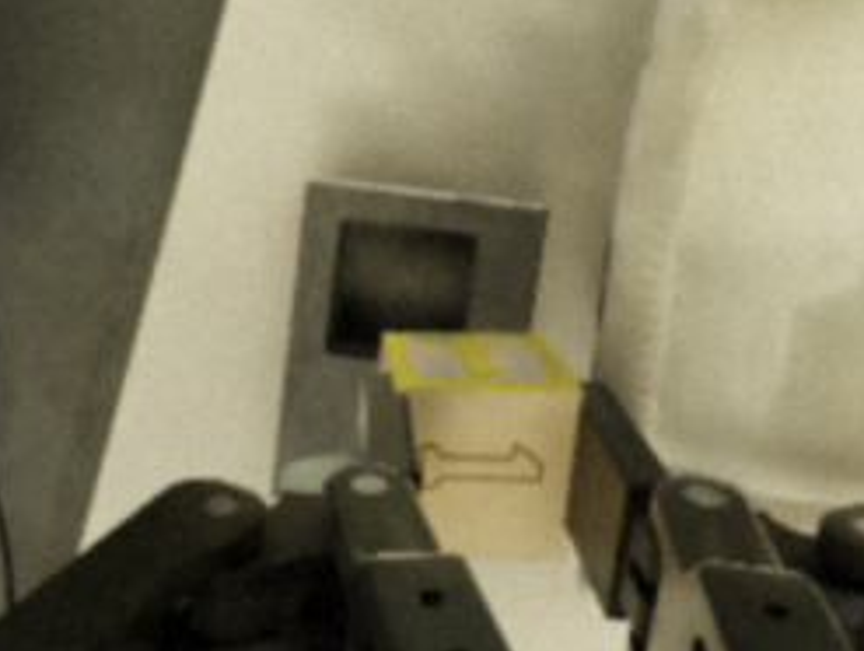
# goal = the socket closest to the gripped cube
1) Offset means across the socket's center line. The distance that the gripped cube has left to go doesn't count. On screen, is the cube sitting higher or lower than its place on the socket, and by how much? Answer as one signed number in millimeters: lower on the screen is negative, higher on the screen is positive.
-16 mm
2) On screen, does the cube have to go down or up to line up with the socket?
Up
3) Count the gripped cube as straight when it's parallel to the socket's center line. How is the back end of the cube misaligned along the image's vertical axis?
Tilted down
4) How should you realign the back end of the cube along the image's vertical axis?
Tilt it up
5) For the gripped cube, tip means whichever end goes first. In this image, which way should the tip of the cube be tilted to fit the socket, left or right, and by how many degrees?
Right, 9 degrees
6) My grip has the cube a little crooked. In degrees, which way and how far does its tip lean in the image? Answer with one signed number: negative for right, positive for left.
9°
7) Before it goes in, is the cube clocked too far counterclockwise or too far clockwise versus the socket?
counterclockwise
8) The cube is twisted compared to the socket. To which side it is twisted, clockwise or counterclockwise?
Counterclockwise
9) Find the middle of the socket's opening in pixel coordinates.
[399, 295]
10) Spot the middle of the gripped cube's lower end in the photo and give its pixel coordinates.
[457, 408]
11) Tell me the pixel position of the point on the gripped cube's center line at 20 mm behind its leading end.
[472, 451]
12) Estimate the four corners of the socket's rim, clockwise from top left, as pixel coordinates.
[339, 217], [478, 235], [458, 373], [323, 353]
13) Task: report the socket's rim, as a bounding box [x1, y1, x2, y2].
[323, 217, 478, 373]
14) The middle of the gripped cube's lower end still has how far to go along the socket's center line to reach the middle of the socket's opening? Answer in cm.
Can't tell exactly from nearly end-on: about 3.4 to 5.8 cm. A look from the side would help.
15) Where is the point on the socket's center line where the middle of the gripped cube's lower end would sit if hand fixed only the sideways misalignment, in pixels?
[383, 320]
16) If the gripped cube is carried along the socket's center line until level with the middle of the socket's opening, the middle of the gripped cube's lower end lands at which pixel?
[461, 369]
